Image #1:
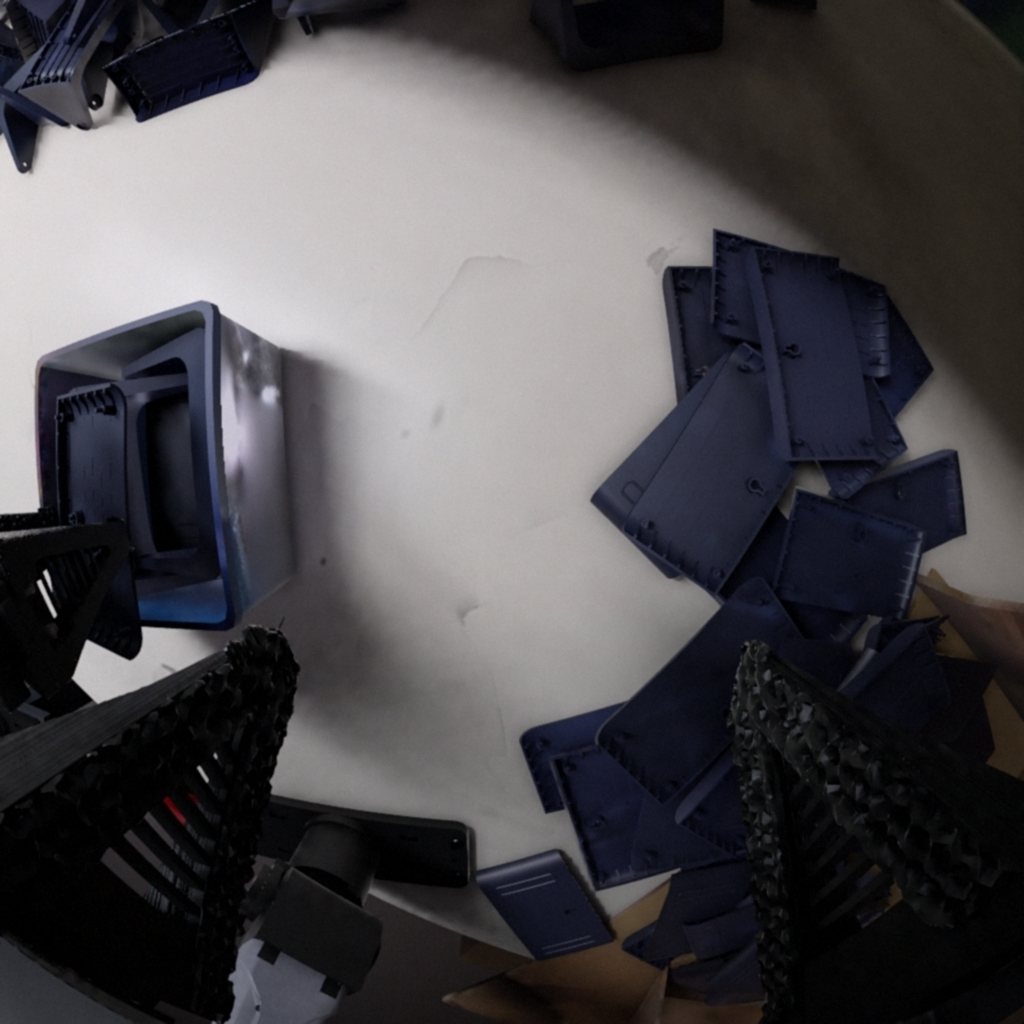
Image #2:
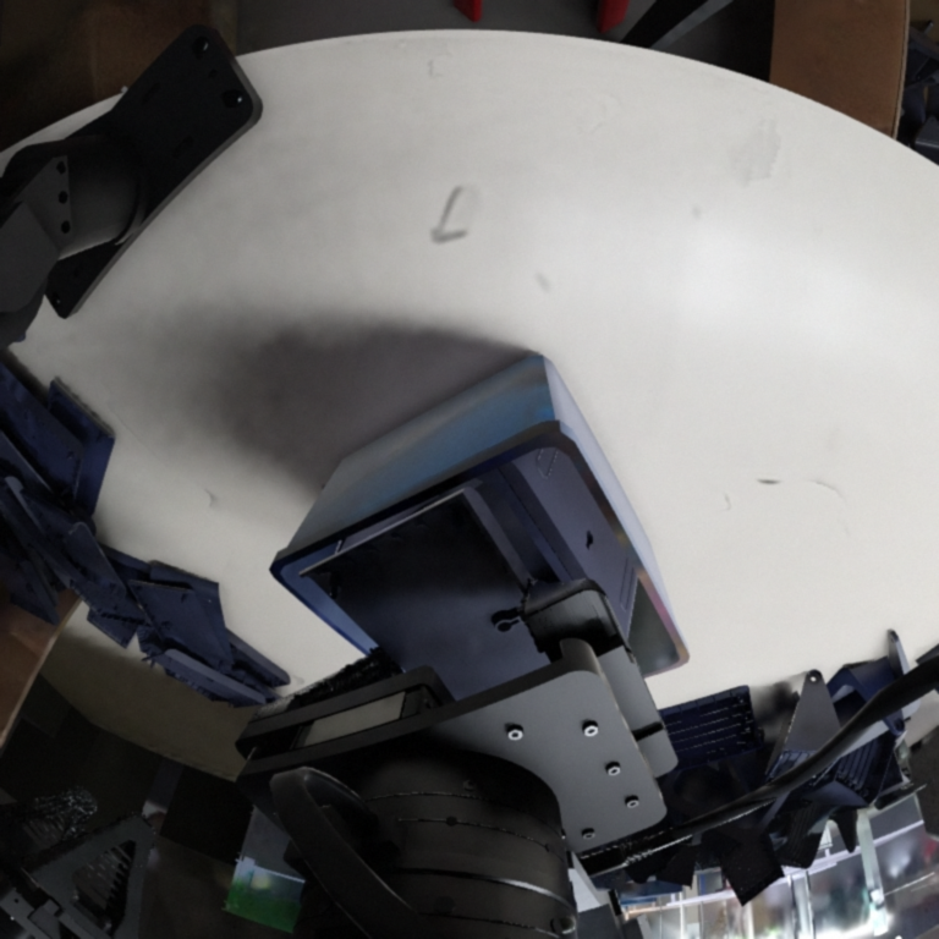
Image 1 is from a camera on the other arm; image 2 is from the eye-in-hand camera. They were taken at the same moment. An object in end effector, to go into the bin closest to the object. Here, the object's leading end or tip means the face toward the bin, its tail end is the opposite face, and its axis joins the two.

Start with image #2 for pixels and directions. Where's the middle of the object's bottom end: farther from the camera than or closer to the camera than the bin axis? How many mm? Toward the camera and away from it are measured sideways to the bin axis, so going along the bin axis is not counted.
closer, 17.9 mm
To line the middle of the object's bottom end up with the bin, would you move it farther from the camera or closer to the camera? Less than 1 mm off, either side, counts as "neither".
farther
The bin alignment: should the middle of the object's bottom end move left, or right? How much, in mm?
right, 12.5 mm
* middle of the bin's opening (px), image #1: (112, 477)
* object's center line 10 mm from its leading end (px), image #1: (82, 522)
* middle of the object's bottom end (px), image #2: (466, 630)
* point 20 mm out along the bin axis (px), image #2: (491, 662)
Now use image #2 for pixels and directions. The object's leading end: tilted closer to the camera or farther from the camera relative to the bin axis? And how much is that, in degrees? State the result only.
farther, 8°
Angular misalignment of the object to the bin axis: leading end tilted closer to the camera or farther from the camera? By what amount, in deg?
farther, 8°
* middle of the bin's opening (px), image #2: (493, 627)
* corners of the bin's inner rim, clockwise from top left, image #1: (39, 363), (208, 306), (231, 623), (60, 614)
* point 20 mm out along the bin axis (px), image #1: (88, 479)
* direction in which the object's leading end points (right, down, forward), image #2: [-0.11, -0.47, 0.87]
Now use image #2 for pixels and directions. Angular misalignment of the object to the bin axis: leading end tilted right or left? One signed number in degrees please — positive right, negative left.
-12
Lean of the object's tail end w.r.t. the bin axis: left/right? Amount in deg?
right, 12°
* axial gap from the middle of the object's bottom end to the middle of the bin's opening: 15.4 mm
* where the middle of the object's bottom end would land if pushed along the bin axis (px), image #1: (116, 516)
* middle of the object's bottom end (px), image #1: (97, 519)
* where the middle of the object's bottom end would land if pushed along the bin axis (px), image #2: (469, 602)
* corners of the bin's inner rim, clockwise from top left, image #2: (274, 568), (558, 437), (684, 660), (460, 717)
